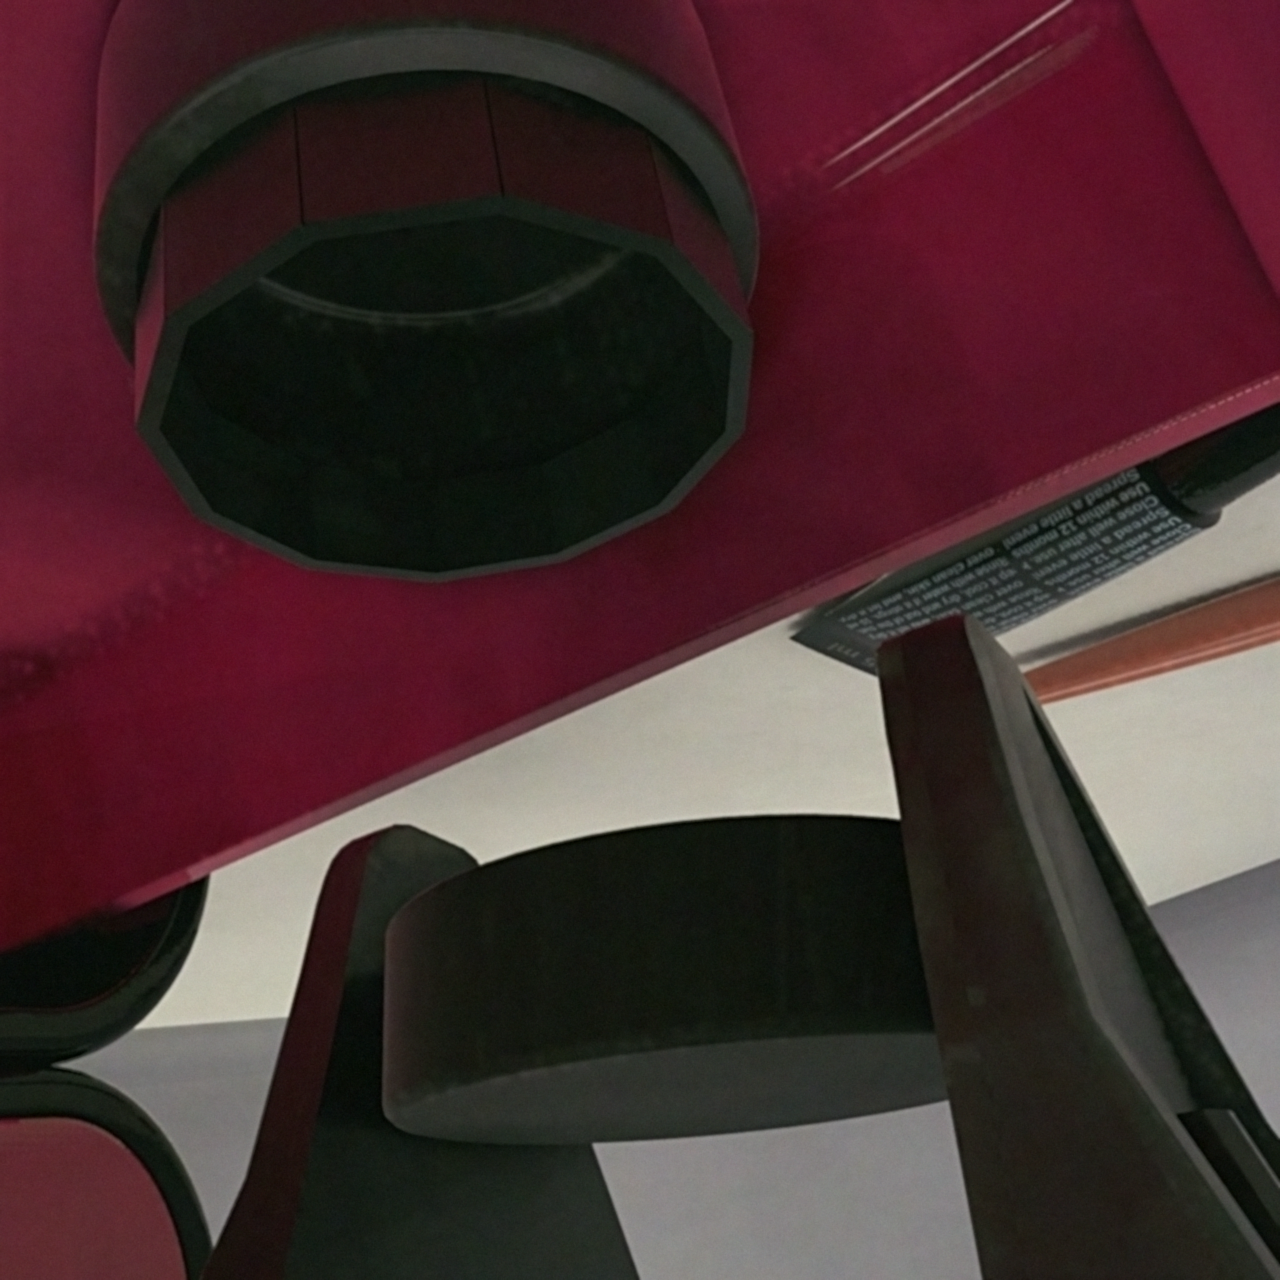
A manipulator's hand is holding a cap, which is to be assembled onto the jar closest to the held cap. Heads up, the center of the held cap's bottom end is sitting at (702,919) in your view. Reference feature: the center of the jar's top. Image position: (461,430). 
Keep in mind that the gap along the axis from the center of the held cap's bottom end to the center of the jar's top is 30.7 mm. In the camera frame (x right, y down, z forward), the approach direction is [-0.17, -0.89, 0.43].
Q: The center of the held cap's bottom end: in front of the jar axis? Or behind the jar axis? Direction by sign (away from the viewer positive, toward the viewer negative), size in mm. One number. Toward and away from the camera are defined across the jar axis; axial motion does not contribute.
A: 24
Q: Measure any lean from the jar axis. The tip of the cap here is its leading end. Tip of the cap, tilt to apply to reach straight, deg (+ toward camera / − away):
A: 3°
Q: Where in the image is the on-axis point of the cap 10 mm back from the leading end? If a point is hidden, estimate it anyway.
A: (716,1054)
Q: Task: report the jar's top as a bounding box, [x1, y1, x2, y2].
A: [136, 195, 750, 581]
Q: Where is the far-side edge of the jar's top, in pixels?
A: (501,575)
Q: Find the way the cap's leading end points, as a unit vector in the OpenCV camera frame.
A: [-0.08, -0.87, 0.48]
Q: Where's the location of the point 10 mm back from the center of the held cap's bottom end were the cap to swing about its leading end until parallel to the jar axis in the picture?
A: (728,1054)
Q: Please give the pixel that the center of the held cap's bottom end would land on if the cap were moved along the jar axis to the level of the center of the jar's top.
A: (634,574)
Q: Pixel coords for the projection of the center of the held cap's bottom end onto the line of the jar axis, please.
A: (519,860)
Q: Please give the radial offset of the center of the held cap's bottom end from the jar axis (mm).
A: 27
